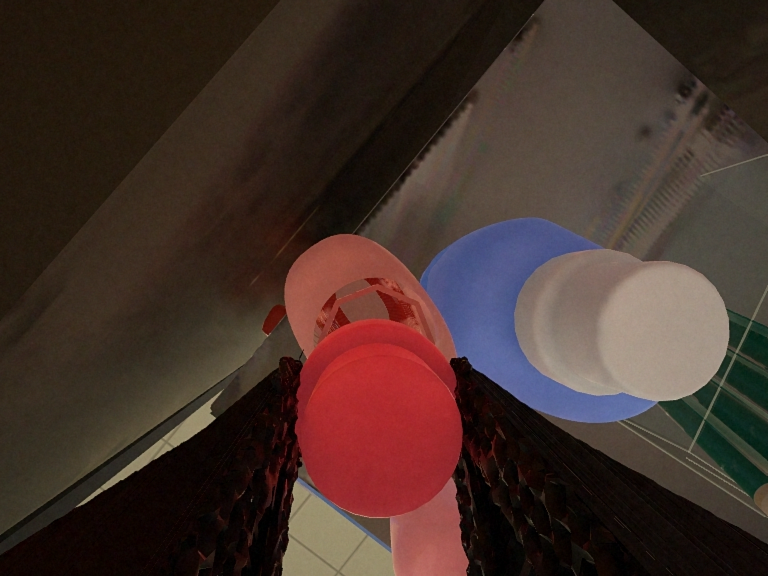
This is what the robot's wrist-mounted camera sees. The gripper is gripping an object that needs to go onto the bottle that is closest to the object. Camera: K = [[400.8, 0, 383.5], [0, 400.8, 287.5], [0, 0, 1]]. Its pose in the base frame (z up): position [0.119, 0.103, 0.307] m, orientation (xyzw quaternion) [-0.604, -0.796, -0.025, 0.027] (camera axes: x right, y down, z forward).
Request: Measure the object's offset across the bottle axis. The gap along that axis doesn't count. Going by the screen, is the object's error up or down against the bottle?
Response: The error is down on the screen.
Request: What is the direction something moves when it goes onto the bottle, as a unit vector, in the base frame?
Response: [0.00, 0.00, -1.00]
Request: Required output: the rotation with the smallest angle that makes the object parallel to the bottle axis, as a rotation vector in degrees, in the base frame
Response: [-1, 1, 0]
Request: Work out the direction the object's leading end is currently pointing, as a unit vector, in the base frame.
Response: [0.01, 0.01, -1.00]
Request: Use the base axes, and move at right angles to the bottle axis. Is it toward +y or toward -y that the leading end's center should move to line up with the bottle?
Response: -y
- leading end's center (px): (375, 396)
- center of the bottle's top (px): (376, 342)
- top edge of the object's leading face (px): (375, 318)
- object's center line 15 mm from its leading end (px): (378, 416)
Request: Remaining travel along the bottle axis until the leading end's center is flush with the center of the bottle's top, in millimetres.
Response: Can't tell exactly from nearly end-on: about 7 to 18 mm. A side view would help.
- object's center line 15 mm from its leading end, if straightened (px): (379, 417)
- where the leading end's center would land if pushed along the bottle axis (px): (373, 385)
